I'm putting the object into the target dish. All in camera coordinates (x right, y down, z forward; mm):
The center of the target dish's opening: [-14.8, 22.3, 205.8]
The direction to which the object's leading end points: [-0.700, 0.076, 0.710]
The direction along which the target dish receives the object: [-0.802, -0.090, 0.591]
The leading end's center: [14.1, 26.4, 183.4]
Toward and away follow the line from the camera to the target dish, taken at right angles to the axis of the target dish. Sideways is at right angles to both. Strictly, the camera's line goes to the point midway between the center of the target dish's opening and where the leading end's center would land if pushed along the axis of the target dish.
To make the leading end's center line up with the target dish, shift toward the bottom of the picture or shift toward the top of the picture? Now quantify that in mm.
0.9 mm up

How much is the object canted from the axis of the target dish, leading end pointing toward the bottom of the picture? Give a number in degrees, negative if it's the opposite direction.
7

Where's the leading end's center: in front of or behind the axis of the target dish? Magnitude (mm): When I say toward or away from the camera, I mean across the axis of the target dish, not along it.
0.7 mm in front

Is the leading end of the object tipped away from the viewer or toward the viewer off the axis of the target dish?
Away
